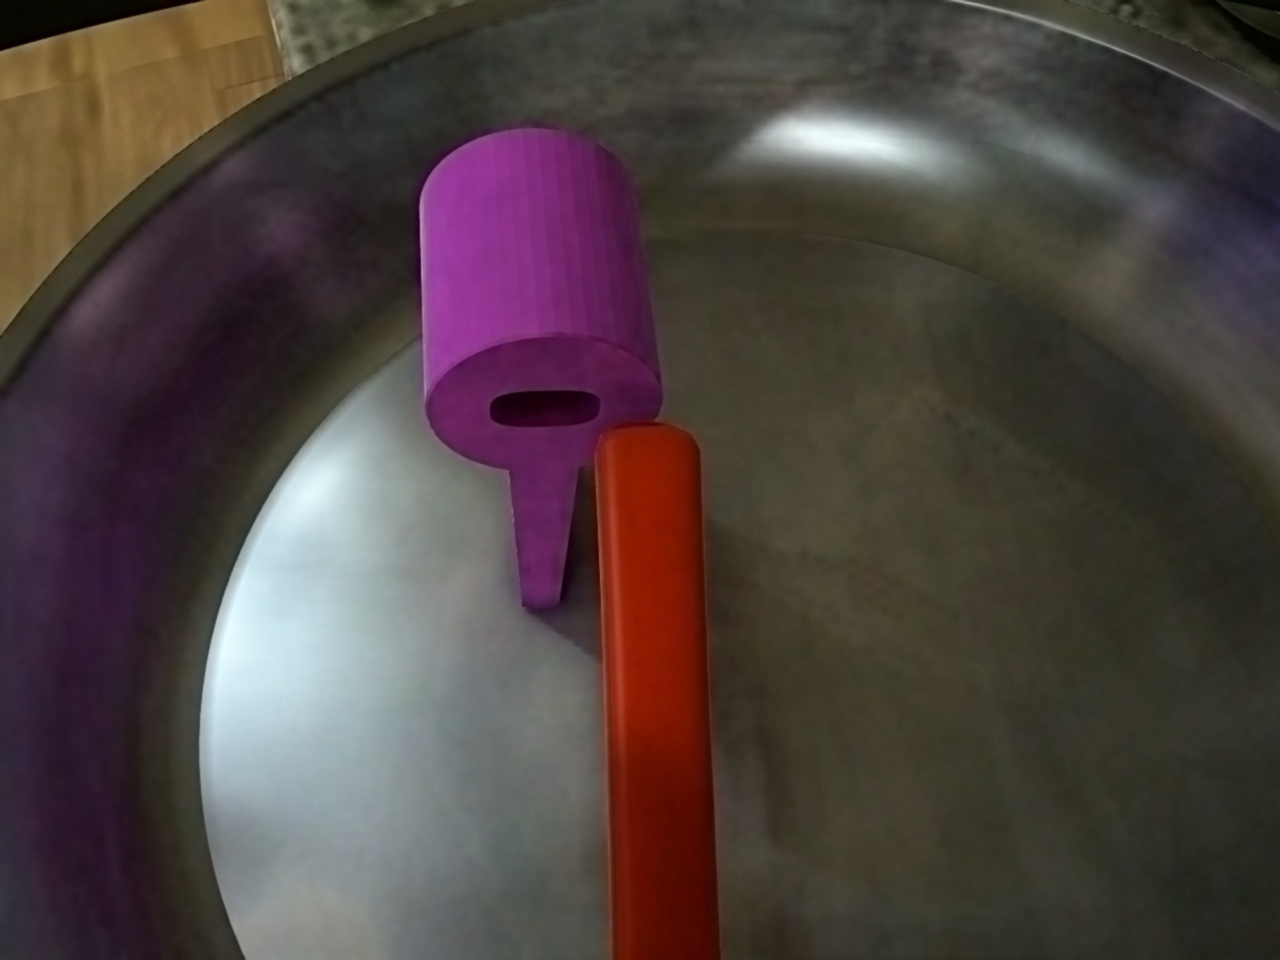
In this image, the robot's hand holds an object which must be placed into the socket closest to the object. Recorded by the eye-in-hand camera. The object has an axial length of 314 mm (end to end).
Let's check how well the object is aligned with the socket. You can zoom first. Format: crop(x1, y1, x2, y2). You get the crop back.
crop(430, 200, 960, 730)
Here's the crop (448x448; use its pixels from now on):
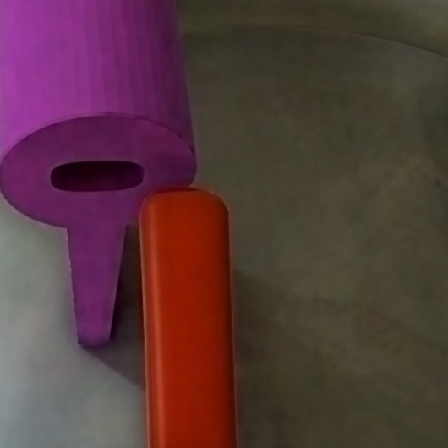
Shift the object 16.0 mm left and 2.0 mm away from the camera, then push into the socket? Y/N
No. Swing the object's back end 4° right and 4° away from the camera, pivoting on its leading end. Then make that move, and guide it straight in.
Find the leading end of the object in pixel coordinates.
(183, 193)
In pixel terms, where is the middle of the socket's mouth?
(97, 176)
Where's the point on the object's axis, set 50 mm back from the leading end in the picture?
(192, 432)
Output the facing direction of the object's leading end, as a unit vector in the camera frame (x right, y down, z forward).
[-0.03, -0.81, 0.58]
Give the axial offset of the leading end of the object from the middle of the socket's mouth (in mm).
7.2 mm
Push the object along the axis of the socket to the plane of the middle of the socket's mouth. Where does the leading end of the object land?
(179, 162)
